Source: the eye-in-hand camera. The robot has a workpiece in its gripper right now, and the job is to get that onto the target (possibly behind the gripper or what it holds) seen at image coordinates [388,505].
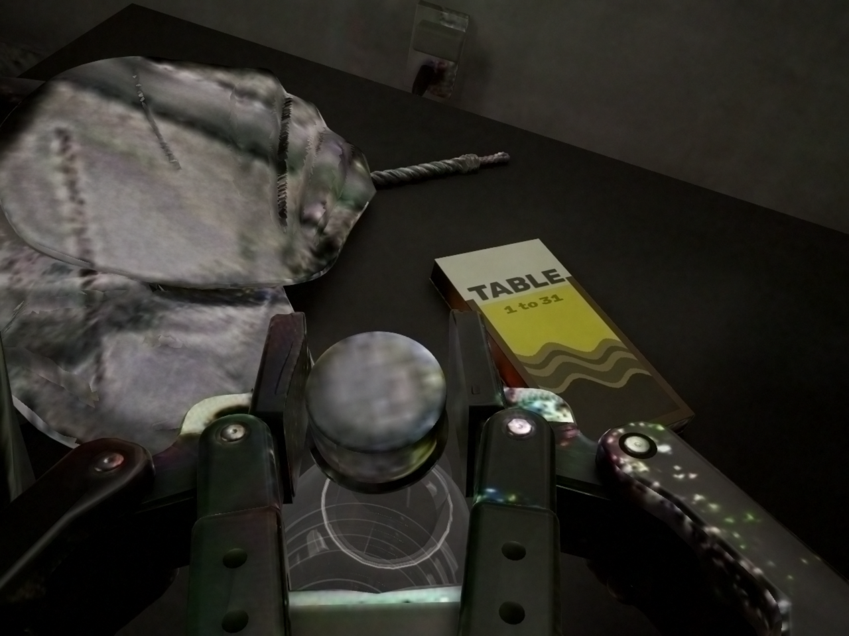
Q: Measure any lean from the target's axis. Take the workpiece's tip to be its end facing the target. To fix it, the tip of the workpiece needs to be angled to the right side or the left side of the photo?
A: It needs to be angled to the left side.
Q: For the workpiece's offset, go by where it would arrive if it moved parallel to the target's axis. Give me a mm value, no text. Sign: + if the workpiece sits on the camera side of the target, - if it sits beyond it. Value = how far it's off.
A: -3.4
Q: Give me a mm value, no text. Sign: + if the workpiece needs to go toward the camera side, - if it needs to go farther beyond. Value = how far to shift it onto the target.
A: 3.4
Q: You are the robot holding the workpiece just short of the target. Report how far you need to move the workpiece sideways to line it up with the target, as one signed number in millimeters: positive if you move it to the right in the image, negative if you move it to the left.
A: +7.2 mm
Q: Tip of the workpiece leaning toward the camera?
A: No
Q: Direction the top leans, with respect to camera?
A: Toward the camera.
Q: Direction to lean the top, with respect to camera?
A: Away from the camera.
